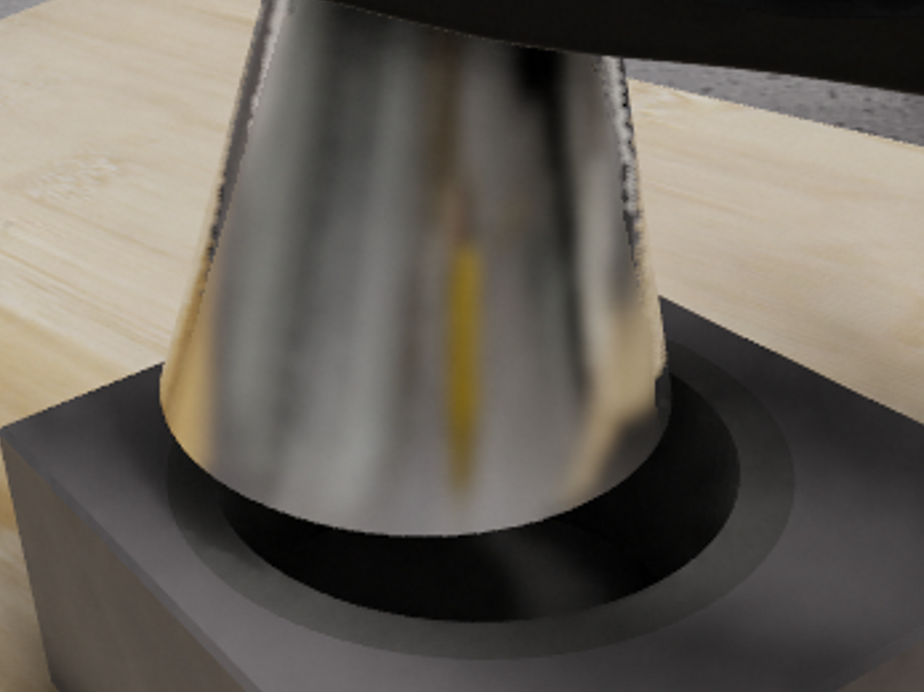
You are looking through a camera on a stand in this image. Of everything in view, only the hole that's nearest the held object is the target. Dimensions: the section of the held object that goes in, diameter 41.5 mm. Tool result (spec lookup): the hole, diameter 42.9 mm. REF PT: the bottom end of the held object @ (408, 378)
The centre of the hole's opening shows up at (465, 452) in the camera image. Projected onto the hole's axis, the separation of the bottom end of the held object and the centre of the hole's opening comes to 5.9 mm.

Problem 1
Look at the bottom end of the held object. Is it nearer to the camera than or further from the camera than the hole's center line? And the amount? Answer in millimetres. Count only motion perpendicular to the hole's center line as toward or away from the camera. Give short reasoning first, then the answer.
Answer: Lower end at (408, 378), hole at (465, 452)
Gap along the axis ≈ 5.9 mm
Pushed straight in, it lands at (407, 437)
Its miss has a component of 15.0 px further from the camera
Scale that way ≈ 6.74 px/mm
Offset = 15.0 / 6.74 = 2.2 mm
Answer: Further, 2.2 mm
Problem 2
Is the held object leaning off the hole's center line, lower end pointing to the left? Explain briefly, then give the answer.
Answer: Lower end at (408, 378)
20 mm back along its center line: (423, 151)
If it were straight, that would be at (410, 148)
The difference has a component of 13.3 px to the right
At about 13.78 px/mm, that's 13.3 / 13.78 = 1.0 mm
Its top leans asin(1.0 / 20) = 3° that way, so its lower end points to the left
Answer: Yes
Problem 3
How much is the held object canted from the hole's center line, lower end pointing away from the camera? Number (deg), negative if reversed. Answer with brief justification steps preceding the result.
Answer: If it were straight, the held object would be seen about 58° from end-on
It's seen about 56° from end-on
Its top leans 58 - 56 = 2° nearer to the camera, so its lower end points further from the camera
Answer: 2
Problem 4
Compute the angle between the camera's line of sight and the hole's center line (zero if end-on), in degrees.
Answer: 55°
